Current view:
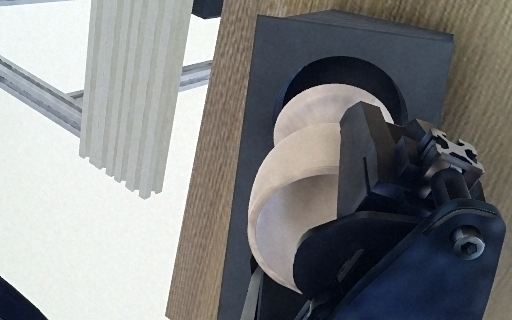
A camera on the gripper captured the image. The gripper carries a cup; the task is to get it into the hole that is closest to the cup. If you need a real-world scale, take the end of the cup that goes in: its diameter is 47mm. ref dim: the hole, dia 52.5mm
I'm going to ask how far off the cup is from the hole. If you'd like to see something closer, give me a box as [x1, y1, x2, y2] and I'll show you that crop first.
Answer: [200, 30, 460, 290]
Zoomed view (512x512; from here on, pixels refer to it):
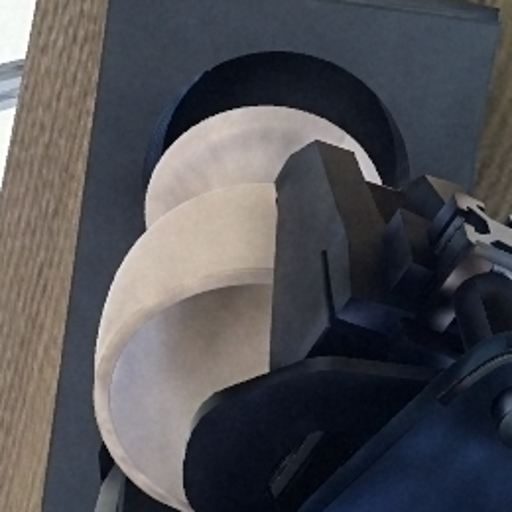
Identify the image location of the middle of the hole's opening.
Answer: (273, 186)
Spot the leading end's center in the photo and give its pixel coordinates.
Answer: (263, 211)
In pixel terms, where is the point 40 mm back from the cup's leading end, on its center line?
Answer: (261, 340)
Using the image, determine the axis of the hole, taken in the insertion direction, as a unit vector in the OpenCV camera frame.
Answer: [0.16, -0.20, 0.97]
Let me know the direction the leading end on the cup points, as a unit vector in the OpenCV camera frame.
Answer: [0.12, -0.52, 0.84]
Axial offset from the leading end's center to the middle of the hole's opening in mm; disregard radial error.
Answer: Hard to tell from nearly end-on: about 1 to 25 mm. A side view would help.
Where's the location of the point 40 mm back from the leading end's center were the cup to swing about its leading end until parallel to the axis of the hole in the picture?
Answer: (255, 255)
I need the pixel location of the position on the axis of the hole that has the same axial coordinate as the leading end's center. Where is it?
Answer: (271, 201)
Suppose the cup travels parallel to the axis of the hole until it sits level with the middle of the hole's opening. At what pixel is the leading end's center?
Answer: (266, 195)
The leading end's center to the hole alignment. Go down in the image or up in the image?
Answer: up
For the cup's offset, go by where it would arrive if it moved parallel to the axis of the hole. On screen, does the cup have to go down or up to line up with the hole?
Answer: Up
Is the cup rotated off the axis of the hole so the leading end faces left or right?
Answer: left
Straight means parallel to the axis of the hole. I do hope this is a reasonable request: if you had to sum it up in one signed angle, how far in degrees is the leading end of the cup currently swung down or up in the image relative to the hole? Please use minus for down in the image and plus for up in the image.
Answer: +20°
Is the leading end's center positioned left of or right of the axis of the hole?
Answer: left
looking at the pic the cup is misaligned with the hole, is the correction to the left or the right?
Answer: to the right
